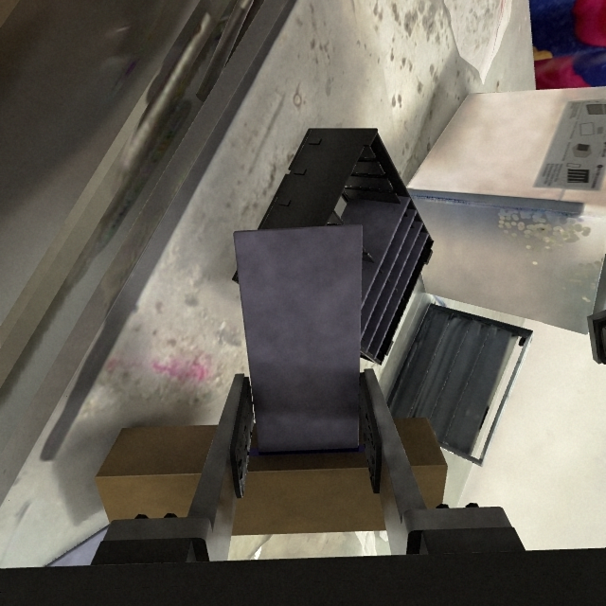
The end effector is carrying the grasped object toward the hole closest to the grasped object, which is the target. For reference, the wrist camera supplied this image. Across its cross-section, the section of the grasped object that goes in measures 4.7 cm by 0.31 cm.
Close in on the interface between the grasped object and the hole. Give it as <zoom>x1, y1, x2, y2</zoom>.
<zoom>120, 210, 460, 550</zoom>
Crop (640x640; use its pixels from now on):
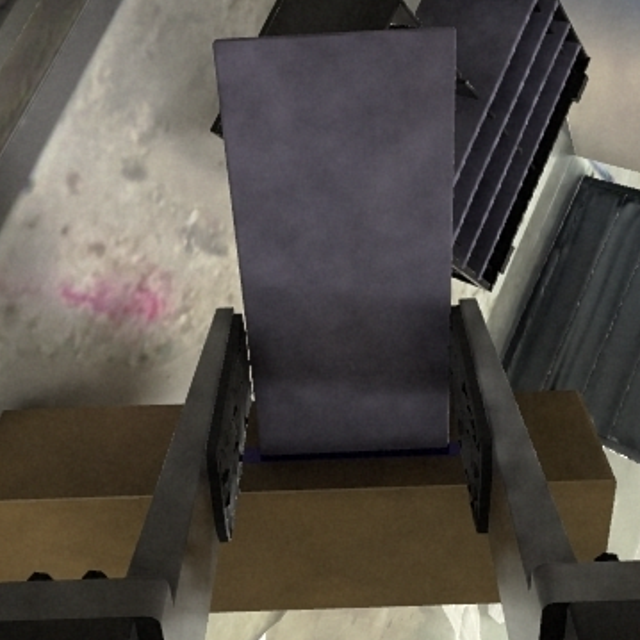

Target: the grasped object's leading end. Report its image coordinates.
x=354, y=449

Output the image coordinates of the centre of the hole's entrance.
x=354, y=451

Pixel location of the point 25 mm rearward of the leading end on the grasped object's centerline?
x=350, y=370

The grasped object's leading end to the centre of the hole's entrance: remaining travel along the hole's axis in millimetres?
1 mm

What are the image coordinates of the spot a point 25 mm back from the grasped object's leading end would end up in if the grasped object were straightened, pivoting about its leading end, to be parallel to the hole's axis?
x=351, y=369

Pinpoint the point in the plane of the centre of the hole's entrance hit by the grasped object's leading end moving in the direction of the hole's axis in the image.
x=354, y=451

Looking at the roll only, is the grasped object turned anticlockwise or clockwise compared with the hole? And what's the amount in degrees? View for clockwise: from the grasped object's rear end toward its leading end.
Anticlockwise, 1°
